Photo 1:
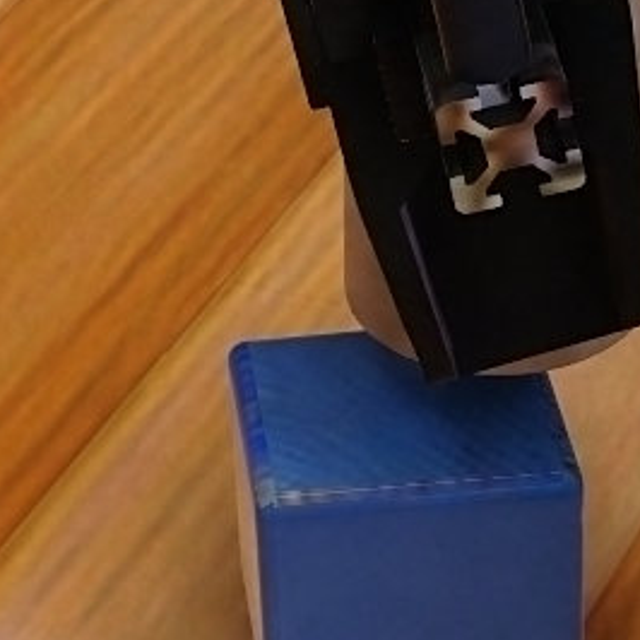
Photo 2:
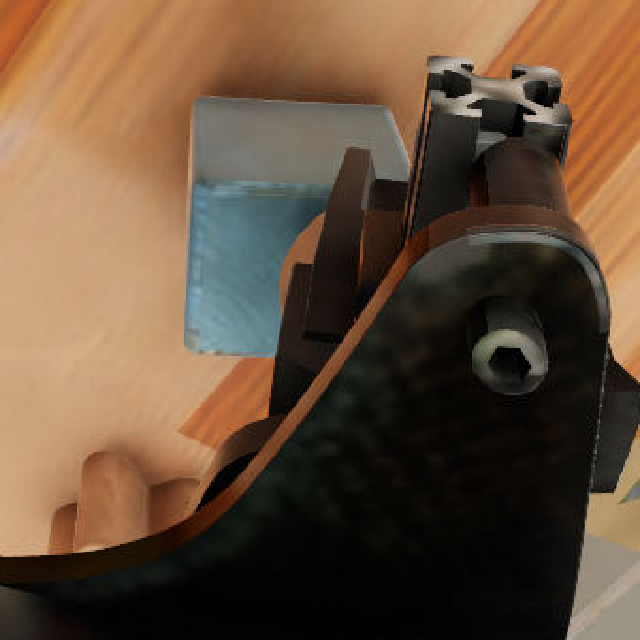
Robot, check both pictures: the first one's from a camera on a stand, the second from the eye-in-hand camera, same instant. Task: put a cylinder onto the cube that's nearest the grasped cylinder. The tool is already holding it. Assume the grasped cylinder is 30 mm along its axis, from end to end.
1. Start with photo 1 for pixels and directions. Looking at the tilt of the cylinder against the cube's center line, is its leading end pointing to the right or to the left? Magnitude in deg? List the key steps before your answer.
Leading end at (495, 291)
10 mm back along its center line: (497, 204)
If it were straight, that would be at (494, 203)
The difference has a component of 2.9 px to the right
At about 10.65 px/mm, that's 2.9 / 10.65 = 0.3 mm
Its tail end leans asin(0.3 / 10) = 2° that way, so its leading end points to the left
Final answer: Left, 2°

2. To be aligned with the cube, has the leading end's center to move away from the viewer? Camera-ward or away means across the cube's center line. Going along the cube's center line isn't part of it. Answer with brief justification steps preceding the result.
Photo 1: leading end at (495, 291), cube at (398, 402)
Photo 2: leading end at (391, 279), cube at (301, 280)
Let g be the gap along the axis, d the offset away from photo 1's camera, and s the offset to the right in photo 1
s ≈ 9.5 mm
In photo 1 it looks 10.6 mm out along the axis: 0.82 g + 0.58 d - 0.01 s = 10.6
In photo 2 it looks 1.6 mm out along the axis: 0.56 g - 0.78 d + 0.28 s = 1.6
Solving: g = 8.0 mm, d = 7.1 mm
Final answer: No
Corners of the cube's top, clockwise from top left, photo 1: (226, 336), (529, 306), (584, 474), (258, 506)
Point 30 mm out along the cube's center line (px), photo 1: (389, 136)
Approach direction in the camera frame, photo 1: [0.11, 0.83, 0.54]
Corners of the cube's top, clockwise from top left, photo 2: (193, 184), (425, 191), (399, 363), (184, 360)
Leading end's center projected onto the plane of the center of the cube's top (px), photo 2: (382, 246)
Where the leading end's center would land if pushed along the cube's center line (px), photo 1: (496, 359)
